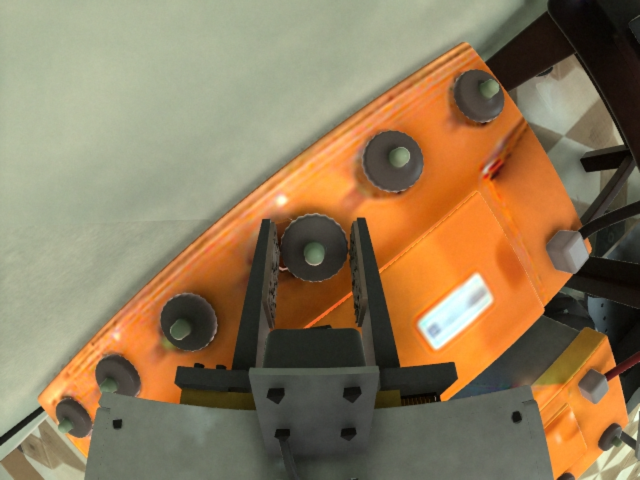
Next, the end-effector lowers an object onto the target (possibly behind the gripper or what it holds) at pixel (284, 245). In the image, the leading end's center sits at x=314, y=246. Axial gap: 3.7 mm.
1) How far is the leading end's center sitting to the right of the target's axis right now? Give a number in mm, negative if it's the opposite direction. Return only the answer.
16.1
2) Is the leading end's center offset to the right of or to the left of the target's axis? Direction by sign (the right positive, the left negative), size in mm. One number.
16.1
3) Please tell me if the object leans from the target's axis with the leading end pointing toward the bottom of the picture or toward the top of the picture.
Up
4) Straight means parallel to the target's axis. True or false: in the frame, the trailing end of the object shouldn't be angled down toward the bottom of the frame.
True
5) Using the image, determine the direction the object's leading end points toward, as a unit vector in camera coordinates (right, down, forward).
[-0.02, -0.19, 0.98]
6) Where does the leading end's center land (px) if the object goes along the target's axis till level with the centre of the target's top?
x=314, y=245
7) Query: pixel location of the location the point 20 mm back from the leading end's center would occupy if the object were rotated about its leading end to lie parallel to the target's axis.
x=315, y=249
